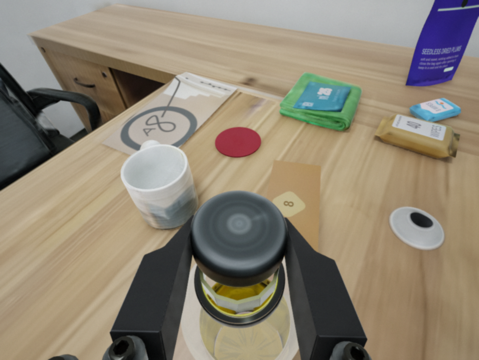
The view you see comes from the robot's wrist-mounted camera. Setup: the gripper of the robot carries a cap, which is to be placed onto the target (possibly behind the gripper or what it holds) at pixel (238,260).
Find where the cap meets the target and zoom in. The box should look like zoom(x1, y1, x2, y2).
zoom(160, 170, 350, 360)
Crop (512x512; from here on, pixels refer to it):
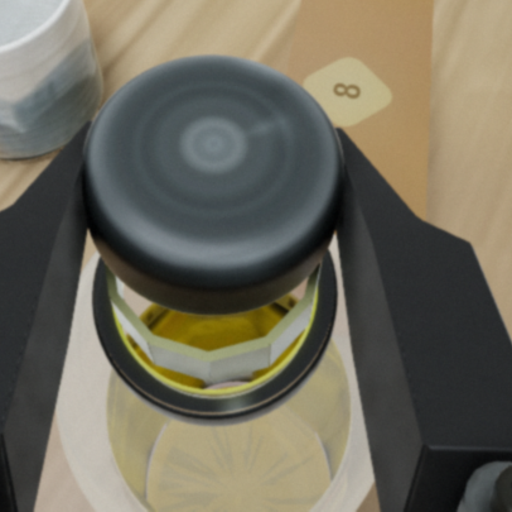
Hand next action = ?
Swing the cap's rear end 4° to the left, pivoting on its bottom. Shift the cap 0.7 mm to the left and 7.5 mm toward the viewer. Then push it straight on.
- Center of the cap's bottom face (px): (212, 190)
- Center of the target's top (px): (212, 243)
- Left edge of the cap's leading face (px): (85, 199)
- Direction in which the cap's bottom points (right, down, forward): [-0.02, 0.69, 0.72]
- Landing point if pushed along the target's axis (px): (212, 200)
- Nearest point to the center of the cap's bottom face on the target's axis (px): (211, 234)
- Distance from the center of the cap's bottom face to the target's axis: 7.6 mm
